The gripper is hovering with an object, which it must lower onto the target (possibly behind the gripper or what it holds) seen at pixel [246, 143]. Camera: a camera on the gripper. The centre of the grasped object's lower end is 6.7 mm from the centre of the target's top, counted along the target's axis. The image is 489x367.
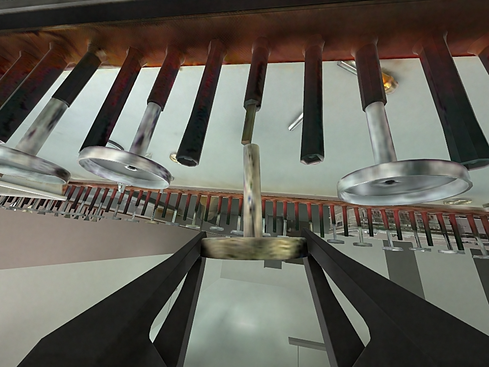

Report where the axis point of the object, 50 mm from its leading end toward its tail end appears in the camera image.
(252, 212)
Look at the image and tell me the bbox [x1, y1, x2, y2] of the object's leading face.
[243, 143, 259, 151]
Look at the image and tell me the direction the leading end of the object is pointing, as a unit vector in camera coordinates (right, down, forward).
[0.00, -0.95, 0.33]
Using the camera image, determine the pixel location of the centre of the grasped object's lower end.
(251, 147)
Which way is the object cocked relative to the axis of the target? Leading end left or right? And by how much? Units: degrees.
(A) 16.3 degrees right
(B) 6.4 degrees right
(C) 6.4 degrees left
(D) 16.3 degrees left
C
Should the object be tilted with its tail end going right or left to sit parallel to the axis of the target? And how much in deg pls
Left, 6.4 degrees
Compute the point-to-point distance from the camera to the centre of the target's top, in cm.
13.8 cm
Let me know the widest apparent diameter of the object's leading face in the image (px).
16 px
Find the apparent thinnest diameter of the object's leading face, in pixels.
8 px
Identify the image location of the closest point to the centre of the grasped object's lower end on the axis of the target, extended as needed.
(245, 150)
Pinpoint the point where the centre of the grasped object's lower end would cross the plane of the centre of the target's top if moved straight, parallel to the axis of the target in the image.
(252, 140)
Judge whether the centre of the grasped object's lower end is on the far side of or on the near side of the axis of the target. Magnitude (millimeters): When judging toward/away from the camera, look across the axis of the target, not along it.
Near side, 5.3 mm
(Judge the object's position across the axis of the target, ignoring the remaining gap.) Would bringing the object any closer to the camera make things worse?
Yes
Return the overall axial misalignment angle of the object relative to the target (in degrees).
6.4 degrees
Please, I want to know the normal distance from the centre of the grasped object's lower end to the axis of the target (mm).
7.0 mm
